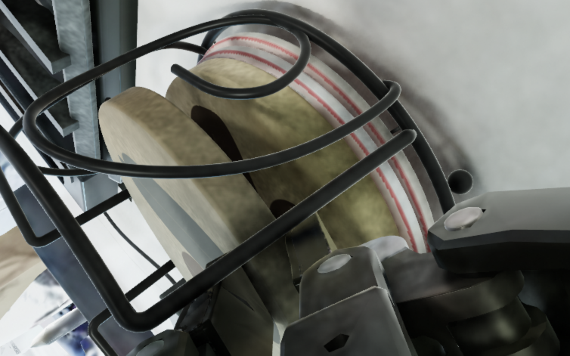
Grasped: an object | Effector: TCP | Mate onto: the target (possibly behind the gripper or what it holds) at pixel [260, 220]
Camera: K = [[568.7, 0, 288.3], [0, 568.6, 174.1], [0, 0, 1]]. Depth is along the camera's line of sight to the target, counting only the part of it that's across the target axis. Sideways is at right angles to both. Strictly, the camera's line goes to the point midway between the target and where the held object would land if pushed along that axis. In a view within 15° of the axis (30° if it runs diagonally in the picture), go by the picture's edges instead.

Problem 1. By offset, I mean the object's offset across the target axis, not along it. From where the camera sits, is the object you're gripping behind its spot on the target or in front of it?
In front
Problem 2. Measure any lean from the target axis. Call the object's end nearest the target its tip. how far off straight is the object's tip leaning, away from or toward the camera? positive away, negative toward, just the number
-5°
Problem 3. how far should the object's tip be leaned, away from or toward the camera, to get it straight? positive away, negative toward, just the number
+5°
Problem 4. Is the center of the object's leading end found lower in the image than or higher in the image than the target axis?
Higher
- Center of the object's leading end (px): [224, 237]
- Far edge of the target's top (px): [221, 248]
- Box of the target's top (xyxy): [162, 71, 387, 349]
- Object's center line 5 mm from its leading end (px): [210, 247]
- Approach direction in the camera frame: [0.72, -0.52, 0.46]
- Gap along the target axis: 13.8 mm
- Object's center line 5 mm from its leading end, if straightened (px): [211, 247]
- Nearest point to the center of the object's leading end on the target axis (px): [226, 246]
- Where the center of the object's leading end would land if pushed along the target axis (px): [259, 211]
